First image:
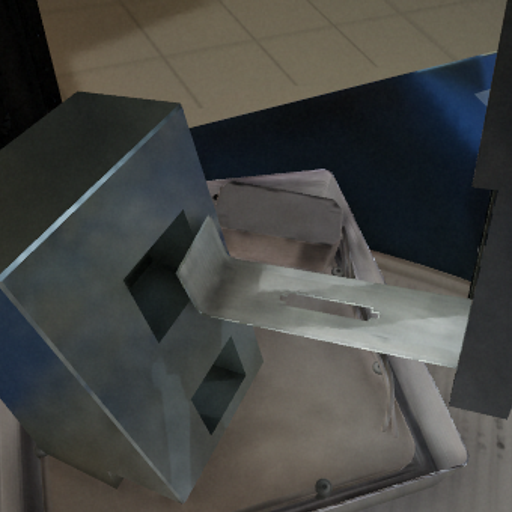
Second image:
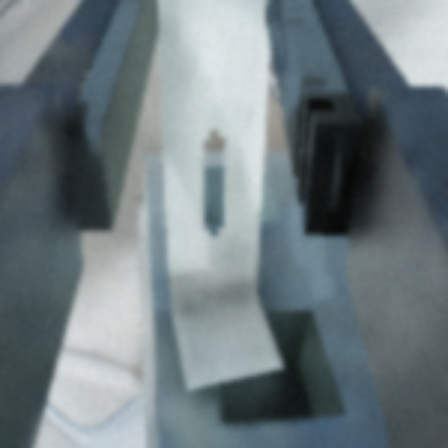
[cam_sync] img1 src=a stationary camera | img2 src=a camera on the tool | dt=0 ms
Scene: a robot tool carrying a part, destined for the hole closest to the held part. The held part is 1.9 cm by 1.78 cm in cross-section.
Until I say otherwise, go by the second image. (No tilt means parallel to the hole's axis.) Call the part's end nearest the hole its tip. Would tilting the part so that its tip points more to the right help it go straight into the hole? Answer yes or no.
no

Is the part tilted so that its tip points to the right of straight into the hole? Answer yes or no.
yes

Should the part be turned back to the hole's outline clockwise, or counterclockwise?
clockwise

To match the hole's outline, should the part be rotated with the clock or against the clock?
with

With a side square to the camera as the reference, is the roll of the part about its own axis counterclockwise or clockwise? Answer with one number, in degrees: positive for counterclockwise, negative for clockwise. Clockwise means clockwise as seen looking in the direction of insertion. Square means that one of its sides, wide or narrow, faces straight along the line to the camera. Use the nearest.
16

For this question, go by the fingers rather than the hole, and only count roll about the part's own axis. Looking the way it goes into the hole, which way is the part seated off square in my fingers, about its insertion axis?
Counterclockwise

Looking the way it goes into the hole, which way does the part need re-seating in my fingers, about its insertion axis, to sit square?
Clockwise

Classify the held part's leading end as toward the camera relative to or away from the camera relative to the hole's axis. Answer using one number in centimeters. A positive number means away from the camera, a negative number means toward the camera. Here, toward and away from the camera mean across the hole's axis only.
0.1

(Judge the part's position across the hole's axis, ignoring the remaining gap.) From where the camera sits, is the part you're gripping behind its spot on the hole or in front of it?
Behind
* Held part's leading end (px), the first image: (203, 265)
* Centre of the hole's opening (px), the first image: (170, 277)
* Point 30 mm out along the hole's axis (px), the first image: (281, 306)
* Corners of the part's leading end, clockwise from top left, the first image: (208, 214), (226, 259), (198, 314), (175, 273)
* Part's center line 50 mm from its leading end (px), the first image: (396, 299)
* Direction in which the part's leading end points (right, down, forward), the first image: [-0.94, -0.18, 0.29]
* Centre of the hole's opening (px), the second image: (270, 361)
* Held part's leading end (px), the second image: (224, 337)
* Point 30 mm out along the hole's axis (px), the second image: (293, 254)
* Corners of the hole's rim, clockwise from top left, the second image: (204, 315), (311, 309), (347, 415), (219, 425)
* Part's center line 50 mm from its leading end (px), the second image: (227, 135)
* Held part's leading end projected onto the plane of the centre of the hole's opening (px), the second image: (222, 345)
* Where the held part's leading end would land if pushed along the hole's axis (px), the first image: (195, 263)
